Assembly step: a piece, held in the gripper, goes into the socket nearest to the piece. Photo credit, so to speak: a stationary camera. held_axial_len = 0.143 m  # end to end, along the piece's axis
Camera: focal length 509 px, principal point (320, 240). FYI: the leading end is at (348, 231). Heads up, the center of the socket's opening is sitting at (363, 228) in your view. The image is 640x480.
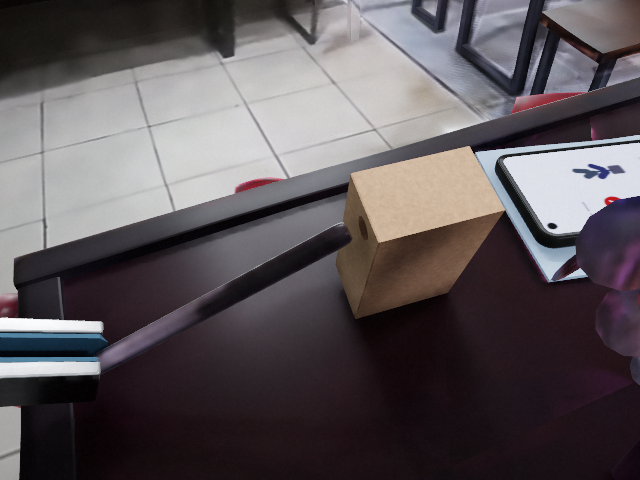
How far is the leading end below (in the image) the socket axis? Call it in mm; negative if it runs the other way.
-0.5
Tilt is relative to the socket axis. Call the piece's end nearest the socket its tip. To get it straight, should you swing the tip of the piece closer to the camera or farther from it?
farther
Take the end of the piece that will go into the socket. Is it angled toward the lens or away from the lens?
Toward the lens
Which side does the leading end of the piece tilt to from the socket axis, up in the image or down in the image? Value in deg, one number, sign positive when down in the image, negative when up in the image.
-14
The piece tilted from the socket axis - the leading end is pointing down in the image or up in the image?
Up
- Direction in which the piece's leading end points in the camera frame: [0.87, -0.46, -0.16]
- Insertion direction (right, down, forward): [0.95, -0.24, 0.18]
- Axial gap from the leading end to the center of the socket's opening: 5.9 mm
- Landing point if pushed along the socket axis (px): (363, 227)
